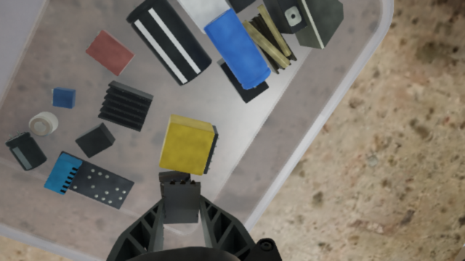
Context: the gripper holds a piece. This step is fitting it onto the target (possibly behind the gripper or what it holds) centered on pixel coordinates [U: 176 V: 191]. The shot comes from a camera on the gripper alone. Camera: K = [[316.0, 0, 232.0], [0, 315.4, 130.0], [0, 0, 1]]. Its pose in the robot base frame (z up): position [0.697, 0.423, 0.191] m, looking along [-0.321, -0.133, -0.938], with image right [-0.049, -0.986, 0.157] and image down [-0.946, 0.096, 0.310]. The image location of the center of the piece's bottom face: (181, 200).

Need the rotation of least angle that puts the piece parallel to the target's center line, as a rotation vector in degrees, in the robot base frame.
[0, 7, 0]

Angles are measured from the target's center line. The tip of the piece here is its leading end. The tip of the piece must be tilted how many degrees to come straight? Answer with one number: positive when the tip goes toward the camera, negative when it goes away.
-7°

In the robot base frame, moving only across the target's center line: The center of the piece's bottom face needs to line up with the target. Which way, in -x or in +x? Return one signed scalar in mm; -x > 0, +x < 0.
6.6

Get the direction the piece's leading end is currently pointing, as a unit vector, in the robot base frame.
[0.13, 0.00, -0.99]

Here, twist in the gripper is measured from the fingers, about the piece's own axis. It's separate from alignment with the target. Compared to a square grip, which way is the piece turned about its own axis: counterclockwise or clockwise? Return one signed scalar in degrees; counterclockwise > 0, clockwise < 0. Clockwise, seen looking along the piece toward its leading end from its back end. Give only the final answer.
-6

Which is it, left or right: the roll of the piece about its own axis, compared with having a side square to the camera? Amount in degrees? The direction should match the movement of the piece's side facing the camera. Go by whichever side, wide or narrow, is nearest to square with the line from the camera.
right, 4 degrees

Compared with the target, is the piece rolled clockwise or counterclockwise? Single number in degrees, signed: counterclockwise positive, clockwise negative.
-8

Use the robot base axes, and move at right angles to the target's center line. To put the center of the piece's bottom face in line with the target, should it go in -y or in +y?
+y

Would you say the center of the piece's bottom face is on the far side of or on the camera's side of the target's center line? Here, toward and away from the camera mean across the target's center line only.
camera's side

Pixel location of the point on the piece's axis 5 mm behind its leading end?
(181, 206)

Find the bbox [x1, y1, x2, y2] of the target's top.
[158, 171, 193, 211]

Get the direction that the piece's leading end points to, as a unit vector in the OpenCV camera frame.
[-0.16, -0.43, 0.89]

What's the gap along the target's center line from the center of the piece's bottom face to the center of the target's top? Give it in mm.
22.6 mm

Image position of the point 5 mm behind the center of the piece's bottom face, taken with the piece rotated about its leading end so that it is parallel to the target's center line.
(181, 205)

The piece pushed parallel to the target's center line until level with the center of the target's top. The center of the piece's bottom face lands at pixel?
(181, 181)
